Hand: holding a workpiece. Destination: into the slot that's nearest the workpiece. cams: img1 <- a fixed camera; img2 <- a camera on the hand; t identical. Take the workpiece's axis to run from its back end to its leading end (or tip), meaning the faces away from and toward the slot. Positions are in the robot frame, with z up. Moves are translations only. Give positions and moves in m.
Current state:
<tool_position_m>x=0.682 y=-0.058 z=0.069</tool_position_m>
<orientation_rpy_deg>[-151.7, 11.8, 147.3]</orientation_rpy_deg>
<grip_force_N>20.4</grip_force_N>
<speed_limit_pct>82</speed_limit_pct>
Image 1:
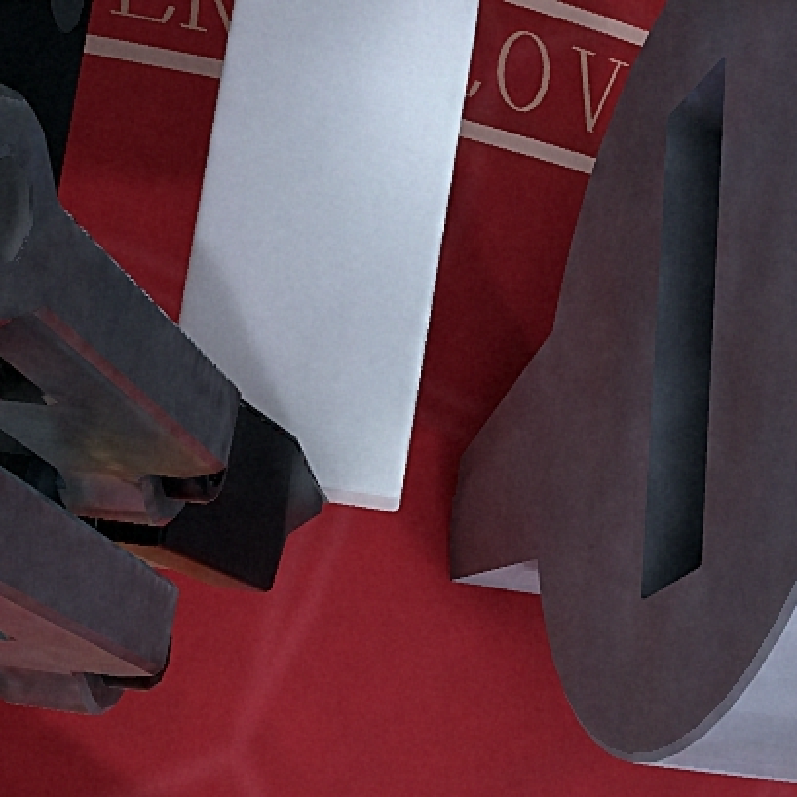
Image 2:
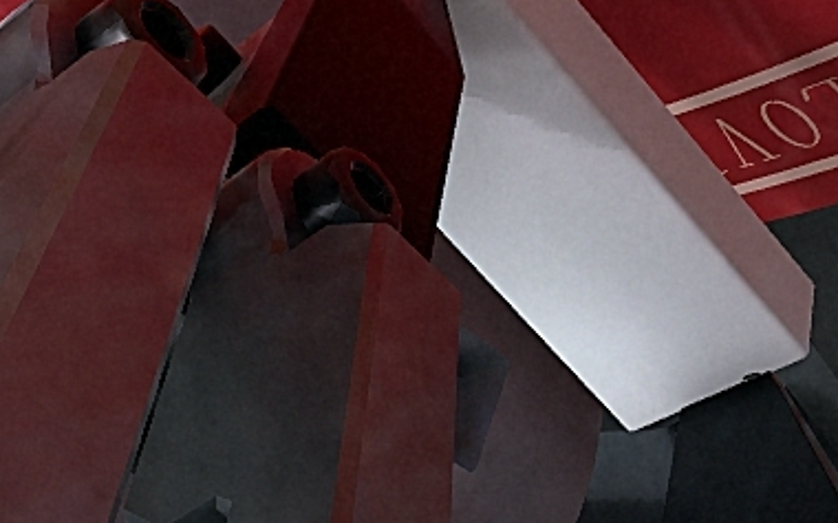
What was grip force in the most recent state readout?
20.4 N
